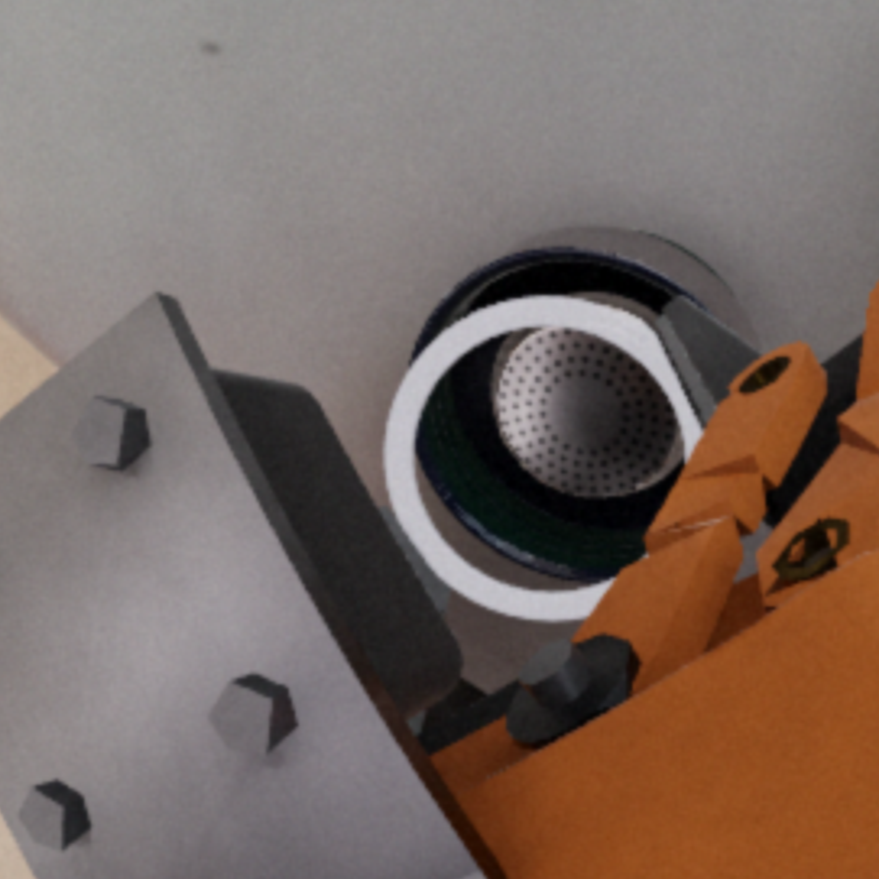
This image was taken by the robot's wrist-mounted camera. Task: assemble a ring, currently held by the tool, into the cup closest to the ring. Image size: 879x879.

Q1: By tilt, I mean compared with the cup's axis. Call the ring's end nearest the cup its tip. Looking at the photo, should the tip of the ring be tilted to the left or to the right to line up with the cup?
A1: To the right.

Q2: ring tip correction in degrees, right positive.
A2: 9

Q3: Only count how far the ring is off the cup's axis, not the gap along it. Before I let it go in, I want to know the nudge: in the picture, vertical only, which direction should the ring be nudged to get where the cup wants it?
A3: Up

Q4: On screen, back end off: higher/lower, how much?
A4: Higher, 16°

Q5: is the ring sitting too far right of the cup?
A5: no

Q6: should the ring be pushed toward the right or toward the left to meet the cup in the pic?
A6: toward the right
